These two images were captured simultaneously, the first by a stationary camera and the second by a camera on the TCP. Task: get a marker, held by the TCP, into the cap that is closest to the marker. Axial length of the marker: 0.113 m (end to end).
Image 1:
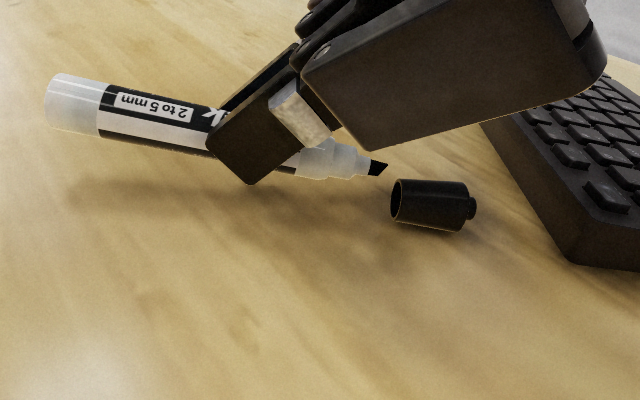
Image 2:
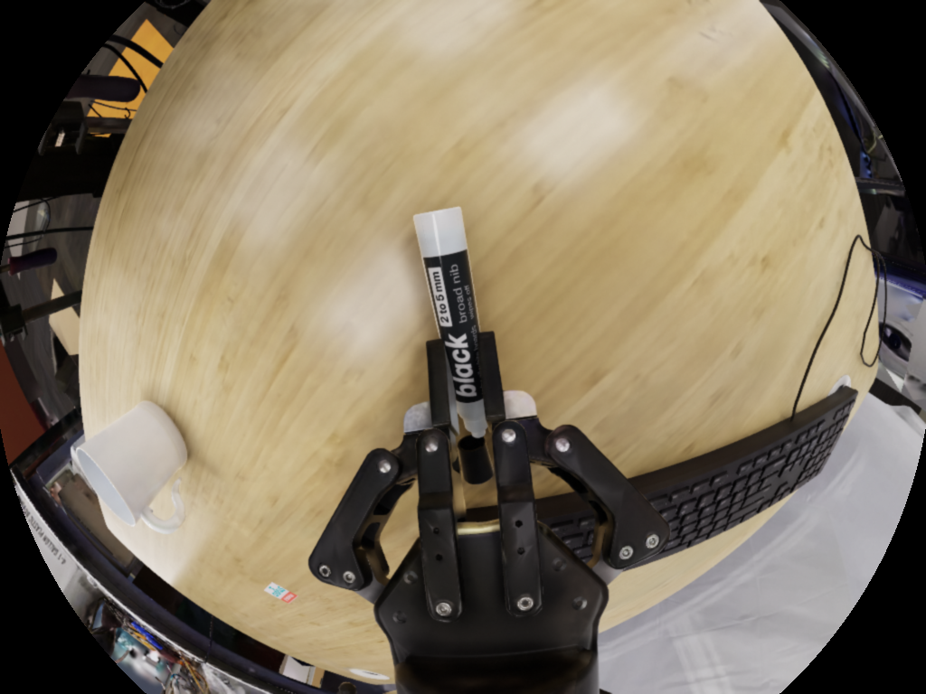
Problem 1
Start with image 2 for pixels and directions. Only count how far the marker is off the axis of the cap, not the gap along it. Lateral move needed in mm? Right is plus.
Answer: -4.8 mm

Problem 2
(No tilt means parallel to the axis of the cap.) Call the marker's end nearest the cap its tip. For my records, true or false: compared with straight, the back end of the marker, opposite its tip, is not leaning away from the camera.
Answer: True

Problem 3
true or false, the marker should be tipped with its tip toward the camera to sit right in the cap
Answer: true

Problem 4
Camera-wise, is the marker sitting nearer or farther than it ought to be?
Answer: nearer
